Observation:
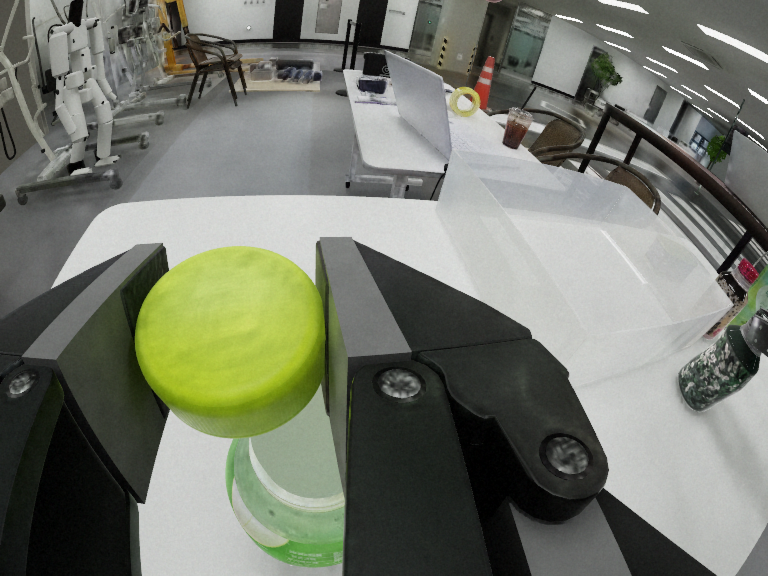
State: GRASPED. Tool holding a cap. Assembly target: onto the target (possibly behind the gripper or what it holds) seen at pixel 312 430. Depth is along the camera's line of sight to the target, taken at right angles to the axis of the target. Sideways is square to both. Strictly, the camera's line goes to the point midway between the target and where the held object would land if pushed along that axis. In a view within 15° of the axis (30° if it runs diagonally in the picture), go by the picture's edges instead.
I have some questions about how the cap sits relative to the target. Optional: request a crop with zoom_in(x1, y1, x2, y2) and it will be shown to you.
zoom_in(50, 186, 440, 576)
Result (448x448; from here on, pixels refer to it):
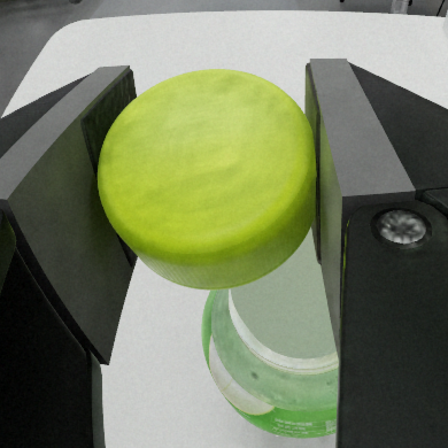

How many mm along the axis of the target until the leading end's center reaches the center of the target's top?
18.0 mm

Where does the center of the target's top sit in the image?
[301, 280]

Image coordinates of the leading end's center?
[215, 190]

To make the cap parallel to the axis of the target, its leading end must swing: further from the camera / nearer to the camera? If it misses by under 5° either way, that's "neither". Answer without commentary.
neither

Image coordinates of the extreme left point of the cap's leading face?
[122, 208]

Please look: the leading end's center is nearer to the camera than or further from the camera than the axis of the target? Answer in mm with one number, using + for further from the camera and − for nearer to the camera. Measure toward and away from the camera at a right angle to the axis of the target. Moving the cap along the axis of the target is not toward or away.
+10.6

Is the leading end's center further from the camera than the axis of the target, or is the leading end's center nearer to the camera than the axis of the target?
Further

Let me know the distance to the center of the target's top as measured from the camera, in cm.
7.0 cm

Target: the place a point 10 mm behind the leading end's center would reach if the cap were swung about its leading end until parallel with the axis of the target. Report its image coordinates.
[202, 148]

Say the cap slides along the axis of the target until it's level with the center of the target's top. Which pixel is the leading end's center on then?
[234, 241]
